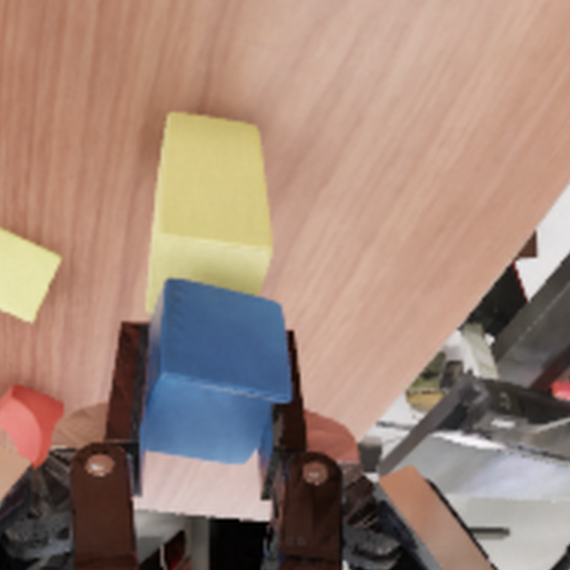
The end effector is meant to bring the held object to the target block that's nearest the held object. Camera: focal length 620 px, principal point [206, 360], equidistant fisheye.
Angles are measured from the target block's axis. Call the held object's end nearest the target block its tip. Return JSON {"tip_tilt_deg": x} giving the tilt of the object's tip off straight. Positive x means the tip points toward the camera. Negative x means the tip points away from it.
{"tip_tilt_deg": -3}

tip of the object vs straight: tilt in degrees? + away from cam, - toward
+3°

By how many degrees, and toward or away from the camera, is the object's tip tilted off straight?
3 degrees, away from the camera.

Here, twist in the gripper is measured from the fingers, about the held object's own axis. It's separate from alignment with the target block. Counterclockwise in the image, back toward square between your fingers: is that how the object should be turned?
Yes

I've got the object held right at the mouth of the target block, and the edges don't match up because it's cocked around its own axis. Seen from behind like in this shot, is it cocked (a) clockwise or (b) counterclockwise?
a

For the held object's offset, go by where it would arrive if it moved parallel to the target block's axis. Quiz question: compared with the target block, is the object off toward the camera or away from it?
Away from it

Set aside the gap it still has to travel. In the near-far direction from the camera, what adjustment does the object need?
Move it nearer the camera.

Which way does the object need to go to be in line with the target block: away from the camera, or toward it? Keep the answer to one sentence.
It needs to go toward the camera.
